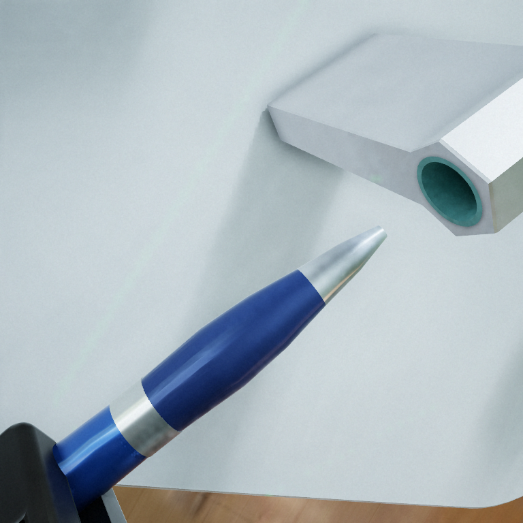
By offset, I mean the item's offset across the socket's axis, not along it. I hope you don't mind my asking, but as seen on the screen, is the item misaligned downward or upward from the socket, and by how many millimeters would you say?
Upward, 2 mm
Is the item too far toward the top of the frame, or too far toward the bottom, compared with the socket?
Too far toward the top
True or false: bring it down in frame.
True
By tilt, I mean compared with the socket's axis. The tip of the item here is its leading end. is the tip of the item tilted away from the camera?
no
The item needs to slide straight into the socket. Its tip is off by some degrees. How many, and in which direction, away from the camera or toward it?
8.0 degrees, toward the camera.
